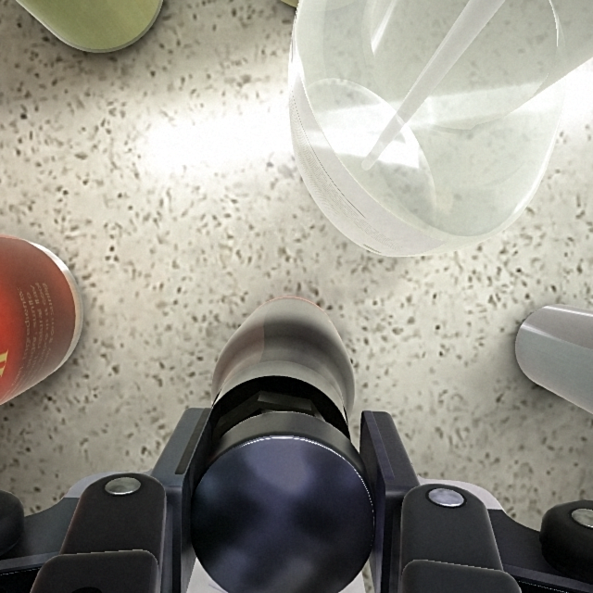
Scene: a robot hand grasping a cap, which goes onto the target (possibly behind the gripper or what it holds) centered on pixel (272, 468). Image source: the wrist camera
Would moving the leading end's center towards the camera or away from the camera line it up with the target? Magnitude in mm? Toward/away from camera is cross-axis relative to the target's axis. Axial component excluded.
3.3 mm towards

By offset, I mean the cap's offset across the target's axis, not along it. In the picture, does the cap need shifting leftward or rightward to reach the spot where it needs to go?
It needs shifting leftward.

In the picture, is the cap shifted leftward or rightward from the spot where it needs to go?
It's shifted rightward.

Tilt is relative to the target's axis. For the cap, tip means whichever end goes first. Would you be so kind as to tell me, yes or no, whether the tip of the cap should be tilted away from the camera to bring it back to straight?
Yes
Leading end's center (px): (284, 491)
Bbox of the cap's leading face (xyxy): [200, 409, 369, 570]
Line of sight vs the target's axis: 20.5°
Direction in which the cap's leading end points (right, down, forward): [0.01, -0.13, 0.99]
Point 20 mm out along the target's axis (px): (267, 512)
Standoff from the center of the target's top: 2.9 mm
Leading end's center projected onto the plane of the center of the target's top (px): (284, 485)
